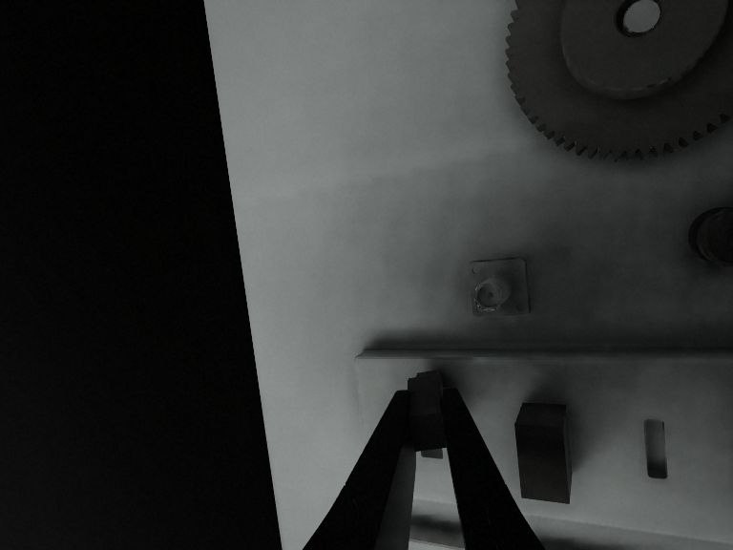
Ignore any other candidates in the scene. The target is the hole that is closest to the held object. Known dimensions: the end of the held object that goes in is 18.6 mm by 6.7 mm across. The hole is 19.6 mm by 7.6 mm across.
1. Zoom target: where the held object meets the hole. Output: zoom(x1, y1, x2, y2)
zoom(320, 270, 540, 490)
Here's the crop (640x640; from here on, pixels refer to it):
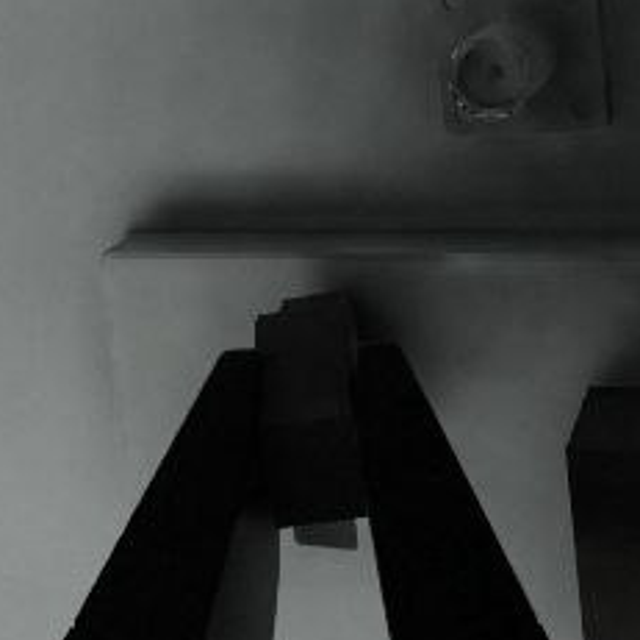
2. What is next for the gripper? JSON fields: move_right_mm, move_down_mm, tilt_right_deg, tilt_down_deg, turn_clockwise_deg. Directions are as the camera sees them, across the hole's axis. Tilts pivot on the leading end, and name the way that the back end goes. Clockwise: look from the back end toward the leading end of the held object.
{"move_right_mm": -2.2, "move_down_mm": 12.0, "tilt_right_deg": -14, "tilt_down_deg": 3, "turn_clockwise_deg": 6}
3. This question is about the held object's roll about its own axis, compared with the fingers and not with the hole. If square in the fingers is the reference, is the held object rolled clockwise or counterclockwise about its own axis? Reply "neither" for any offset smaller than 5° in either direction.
Counterclockwise
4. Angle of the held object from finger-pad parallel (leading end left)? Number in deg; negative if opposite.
0
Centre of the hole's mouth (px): (317, 464)
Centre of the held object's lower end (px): (330, 376)
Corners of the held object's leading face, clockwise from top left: (282, 299), (342, 289), (377, 453), (317, 462)
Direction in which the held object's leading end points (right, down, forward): [0.19, -0.09, 0.98]
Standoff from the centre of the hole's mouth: 0.30 cm
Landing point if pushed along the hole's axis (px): (338, 367)
